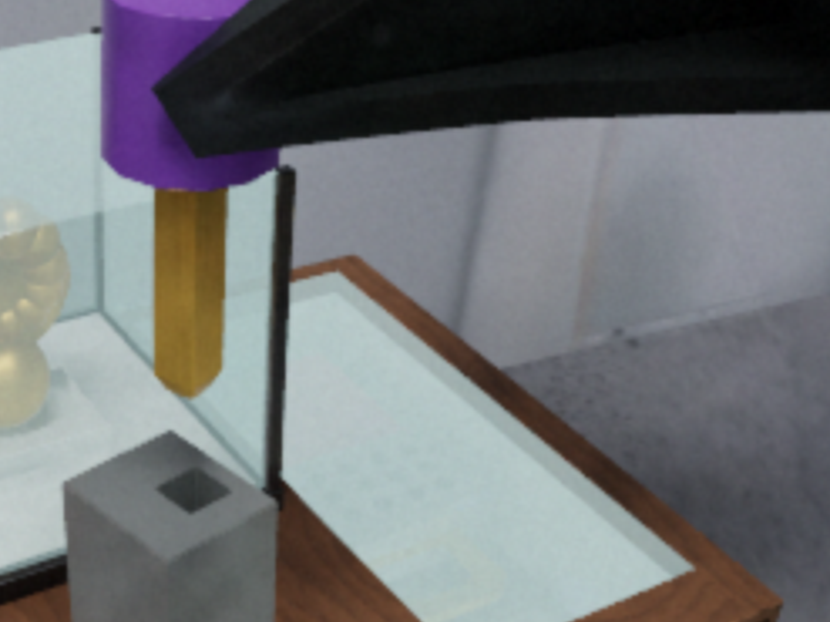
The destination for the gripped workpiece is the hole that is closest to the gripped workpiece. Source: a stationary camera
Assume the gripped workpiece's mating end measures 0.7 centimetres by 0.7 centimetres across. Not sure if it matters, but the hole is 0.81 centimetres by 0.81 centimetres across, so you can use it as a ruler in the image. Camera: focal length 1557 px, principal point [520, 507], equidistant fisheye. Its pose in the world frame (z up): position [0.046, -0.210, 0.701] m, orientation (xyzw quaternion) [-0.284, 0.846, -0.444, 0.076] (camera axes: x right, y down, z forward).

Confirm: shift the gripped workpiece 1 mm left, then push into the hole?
No. That move goes the wrong way. Turn the gripped workpiece 13° clockwise, as seen from its top. Shift the gripped workpiece 1 mm right. Then guide it straight in.
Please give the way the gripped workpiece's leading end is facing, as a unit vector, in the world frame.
[0.00, 0.00, -1.00]
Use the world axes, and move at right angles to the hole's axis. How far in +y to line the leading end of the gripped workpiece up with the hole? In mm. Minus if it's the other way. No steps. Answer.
0
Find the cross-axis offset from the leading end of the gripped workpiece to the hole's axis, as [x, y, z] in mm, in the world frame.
[-0.6, -0.4, 0.0]
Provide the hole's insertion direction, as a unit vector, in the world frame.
[0.00, 0.00, -1.00]
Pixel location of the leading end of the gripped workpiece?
[188, 388]
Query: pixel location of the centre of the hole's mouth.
[193, 490]
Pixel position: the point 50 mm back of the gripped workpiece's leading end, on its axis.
[195, 40]
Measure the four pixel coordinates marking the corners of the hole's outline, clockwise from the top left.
[153, 488], [196, 466], [233, 491], [190, 514]
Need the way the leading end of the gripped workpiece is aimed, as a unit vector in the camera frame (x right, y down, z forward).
[-0.12, 0.79, 0.59]
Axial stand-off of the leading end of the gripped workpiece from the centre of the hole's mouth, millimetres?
17 mm
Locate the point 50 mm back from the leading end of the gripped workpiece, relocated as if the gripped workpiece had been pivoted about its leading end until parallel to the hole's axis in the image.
[195, 40]
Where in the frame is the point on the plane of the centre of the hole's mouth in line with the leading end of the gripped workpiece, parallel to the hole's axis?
[188, 489]
